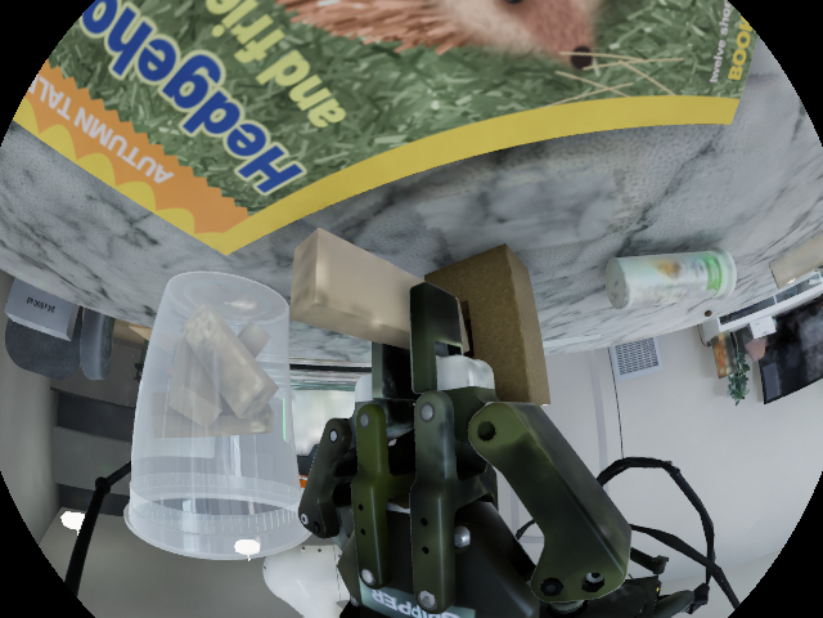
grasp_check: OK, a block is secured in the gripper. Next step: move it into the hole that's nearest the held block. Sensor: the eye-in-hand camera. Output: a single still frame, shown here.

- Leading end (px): [451, 328]
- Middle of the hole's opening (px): [456, 331]
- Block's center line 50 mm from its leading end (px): [368, 297]
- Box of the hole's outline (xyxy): [439, 298, 474, 363]
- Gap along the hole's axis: 2 mm
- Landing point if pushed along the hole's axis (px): [453, 329]
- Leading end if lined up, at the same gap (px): [454, 330]

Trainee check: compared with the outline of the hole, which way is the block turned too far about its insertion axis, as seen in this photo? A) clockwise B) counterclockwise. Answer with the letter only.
B

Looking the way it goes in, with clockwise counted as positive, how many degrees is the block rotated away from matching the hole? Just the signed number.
-7

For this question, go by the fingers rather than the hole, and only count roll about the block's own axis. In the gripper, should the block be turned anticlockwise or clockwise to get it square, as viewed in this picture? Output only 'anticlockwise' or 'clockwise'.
clockwise

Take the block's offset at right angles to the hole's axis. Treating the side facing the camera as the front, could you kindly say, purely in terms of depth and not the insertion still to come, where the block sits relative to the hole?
Behind it

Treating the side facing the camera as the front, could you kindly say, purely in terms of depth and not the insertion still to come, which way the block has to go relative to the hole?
Toward the front
